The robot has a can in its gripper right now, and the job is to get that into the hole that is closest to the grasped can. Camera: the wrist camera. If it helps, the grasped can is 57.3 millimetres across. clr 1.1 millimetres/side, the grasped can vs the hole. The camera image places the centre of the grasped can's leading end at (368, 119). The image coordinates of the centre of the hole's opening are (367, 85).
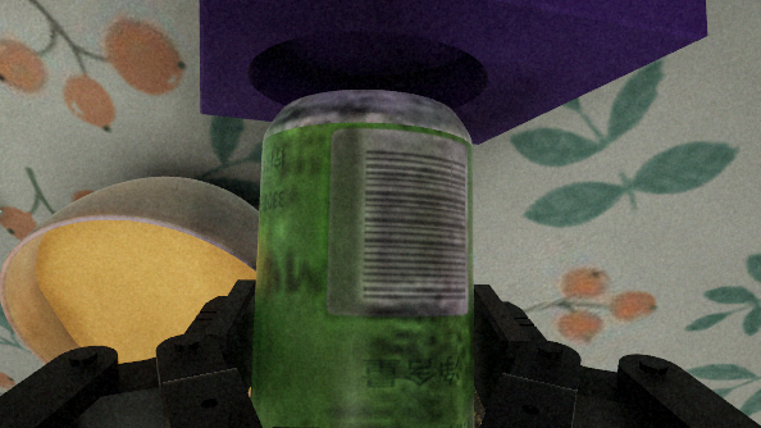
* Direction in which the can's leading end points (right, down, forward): [0.02, -0.99, 0.13]

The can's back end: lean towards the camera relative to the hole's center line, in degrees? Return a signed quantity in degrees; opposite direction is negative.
0

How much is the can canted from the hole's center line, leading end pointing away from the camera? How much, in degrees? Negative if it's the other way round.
0

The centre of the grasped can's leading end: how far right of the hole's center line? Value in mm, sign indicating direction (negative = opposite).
0.4

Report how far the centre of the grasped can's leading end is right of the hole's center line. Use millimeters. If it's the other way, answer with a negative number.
0.4
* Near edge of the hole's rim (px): (368, 31)

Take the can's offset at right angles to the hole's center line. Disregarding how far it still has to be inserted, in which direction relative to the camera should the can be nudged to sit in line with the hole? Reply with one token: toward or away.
toward

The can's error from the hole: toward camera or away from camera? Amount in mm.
Away from camera, 15.1 mm.
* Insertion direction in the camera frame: [0.03, -0.99, 0.13]
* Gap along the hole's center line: 4.3 mm
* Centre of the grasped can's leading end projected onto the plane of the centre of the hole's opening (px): (368, 104)
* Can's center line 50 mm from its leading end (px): (364, 300)
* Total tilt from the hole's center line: 0°
